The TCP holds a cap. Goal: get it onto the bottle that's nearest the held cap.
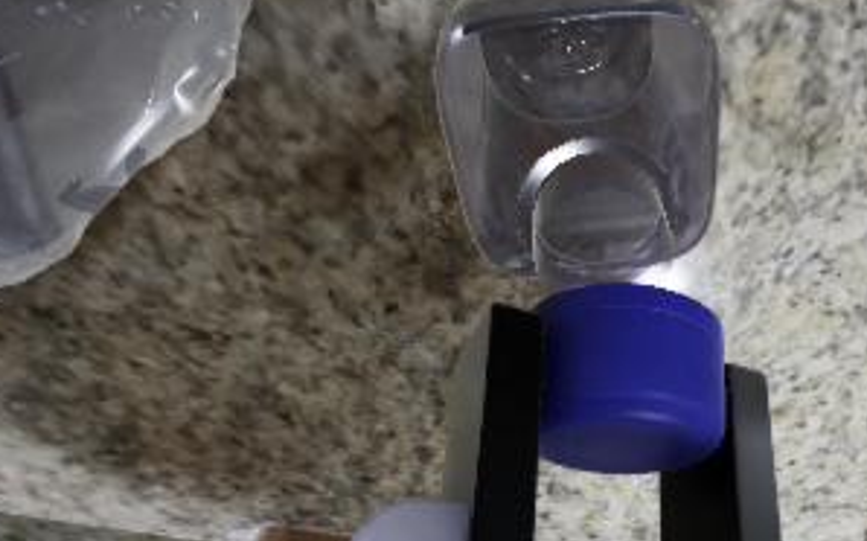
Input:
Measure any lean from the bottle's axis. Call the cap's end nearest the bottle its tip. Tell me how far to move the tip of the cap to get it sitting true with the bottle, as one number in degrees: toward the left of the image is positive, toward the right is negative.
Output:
10°
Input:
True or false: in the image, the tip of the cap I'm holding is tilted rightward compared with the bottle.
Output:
True
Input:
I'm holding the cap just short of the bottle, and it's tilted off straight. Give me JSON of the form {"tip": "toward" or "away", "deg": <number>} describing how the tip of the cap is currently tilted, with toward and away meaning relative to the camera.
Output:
{"tip": "toward", "deg": 23}
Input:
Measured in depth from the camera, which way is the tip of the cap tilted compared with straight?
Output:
Toward the camera
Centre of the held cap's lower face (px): [622, 336]
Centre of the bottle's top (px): [604, 257]
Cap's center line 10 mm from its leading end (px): [620, 396]
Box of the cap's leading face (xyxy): [521, 279, 723, 379]
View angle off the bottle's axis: 31°
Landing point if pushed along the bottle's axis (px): [608, 256]
